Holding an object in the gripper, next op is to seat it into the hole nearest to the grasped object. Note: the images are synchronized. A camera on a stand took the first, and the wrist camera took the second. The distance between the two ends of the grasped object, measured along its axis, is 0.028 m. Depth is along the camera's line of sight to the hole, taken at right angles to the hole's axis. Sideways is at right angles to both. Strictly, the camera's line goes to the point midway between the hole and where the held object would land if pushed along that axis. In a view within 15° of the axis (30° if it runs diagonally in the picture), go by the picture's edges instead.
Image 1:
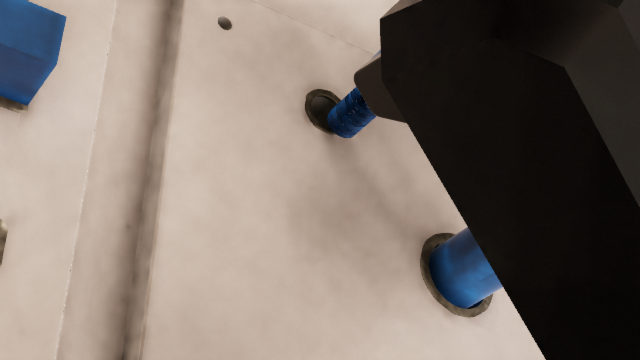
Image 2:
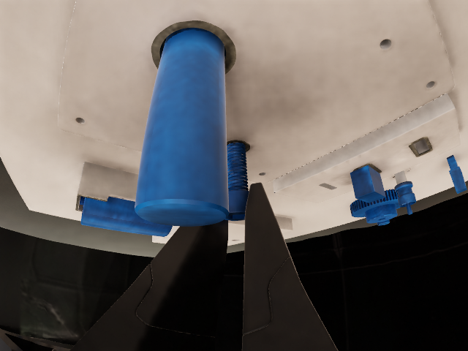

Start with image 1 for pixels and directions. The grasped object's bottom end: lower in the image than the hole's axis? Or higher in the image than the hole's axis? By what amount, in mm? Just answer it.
4.4 mm lower
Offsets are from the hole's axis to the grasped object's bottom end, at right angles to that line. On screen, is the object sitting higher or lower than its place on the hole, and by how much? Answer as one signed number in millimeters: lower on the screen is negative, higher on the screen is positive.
-4.4 mm
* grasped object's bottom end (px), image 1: x=341, y=123
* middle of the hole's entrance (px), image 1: x=326, y=111
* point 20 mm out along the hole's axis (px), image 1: x=375, y=67
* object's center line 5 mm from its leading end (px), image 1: x=353, y=112
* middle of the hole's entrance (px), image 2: x=234, y=148
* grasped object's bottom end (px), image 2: x=235, y=147
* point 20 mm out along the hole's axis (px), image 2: x=237, y=193
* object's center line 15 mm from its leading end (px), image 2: x=236, y=182
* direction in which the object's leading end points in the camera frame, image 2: [-0.04, -0.92, 0.39]
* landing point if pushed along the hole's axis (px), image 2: x=234, y=142
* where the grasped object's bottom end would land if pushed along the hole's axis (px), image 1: x=336, y=128
